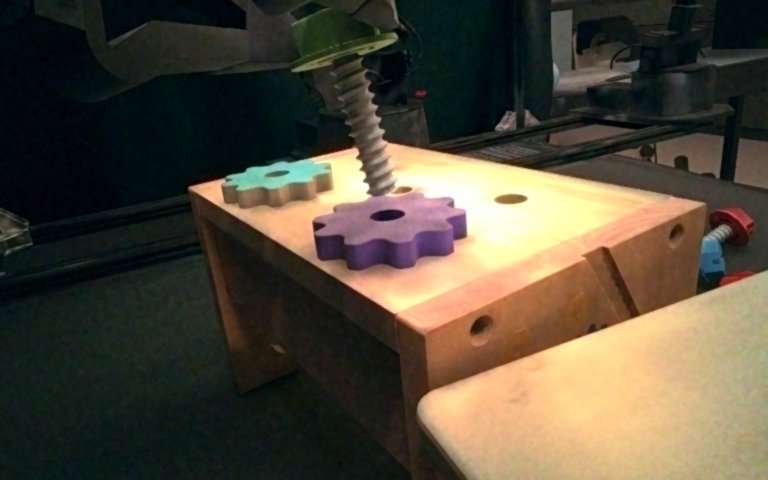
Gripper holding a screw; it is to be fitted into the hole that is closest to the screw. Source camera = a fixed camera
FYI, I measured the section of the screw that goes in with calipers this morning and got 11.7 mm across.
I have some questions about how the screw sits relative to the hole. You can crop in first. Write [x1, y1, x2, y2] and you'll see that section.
[280, 80, 490, 290]
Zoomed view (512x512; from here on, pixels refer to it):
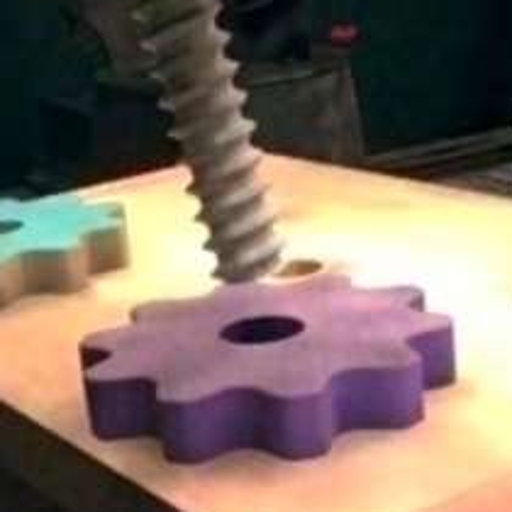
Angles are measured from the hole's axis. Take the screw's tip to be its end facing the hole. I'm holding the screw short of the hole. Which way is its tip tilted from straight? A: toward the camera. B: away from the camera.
A
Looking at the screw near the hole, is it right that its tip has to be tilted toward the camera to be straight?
No
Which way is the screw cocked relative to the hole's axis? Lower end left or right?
Right
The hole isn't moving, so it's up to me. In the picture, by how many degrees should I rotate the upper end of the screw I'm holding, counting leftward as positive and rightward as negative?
-10°
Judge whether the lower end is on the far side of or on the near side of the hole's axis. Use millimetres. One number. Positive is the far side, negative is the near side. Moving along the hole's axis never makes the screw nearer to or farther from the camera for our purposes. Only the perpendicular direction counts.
-0.3
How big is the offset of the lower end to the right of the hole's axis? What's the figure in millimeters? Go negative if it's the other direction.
-0.6
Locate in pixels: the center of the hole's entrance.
x=261, y=329
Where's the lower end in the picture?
x=252, y=276
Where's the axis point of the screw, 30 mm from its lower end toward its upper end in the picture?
x=189, y=61
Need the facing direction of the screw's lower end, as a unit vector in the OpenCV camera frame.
[0.28, 0.93, 0.24]
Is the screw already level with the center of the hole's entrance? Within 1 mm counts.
No
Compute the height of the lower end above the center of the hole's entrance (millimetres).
7.9 mm
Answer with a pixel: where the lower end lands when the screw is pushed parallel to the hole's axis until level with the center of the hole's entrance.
x=257, y=330
